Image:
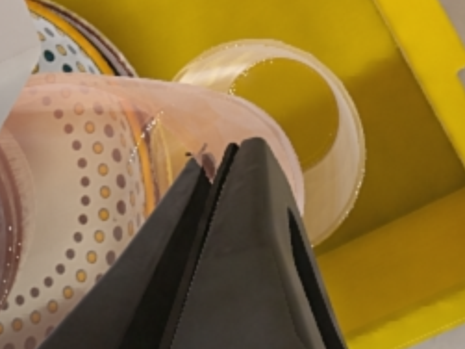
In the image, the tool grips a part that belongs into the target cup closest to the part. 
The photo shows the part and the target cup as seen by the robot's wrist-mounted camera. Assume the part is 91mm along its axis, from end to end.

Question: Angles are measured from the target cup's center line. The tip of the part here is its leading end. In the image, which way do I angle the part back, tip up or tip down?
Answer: Tip up
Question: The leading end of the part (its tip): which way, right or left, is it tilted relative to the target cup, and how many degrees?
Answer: Right, 7°
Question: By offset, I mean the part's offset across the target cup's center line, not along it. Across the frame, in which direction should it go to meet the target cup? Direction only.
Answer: right
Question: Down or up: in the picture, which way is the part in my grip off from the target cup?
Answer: down
